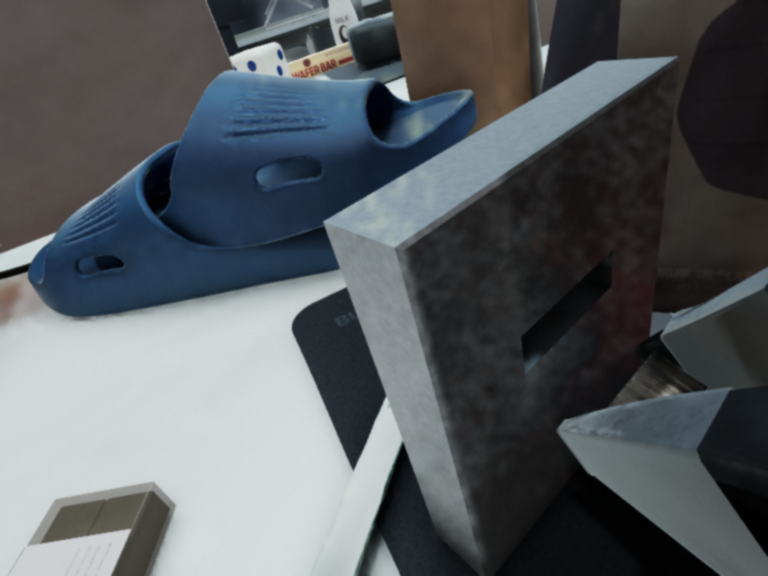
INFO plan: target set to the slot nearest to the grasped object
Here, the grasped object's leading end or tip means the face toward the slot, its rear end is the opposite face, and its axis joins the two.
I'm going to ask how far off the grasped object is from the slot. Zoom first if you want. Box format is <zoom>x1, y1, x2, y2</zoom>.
<zoom>360, 186, 750, 576</zoom>
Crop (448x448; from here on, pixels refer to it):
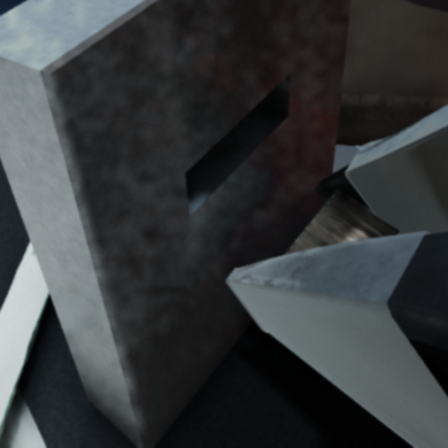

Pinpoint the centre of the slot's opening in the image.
[242, 141]

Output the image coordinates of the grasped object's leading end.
[293, 242]

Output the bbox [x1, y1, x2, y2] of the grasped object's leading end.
[246, 188, 336, 299]

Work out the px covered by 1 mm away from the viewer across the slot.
2.3

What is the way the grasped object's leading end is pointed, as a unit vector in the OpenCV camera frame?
[-0.68, -0.55, 0.49]

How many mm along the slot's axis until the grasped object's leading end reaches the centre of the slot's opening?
10 mm

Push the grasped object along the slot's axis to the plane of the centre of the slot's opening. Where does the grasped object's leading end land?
[244, 219]

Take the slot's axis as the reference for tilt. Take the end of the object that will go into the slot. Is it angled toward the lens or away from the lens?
Toward the lens

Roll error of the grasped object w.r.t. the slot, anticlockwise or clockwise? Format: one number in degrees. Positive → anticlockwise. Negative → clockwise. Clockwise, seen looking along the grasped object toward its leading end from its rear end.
1.0

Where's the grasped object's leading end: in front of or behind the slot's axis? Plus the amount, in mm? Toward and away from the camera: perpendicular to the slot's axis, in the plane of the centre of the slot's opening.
Behind, 16 mm

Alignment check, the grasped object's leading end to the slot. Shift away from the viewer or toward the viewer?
Toward

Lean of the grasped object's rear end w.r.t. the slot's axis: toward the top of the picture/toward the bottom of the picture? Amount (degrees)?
Down, 12.9 degrees
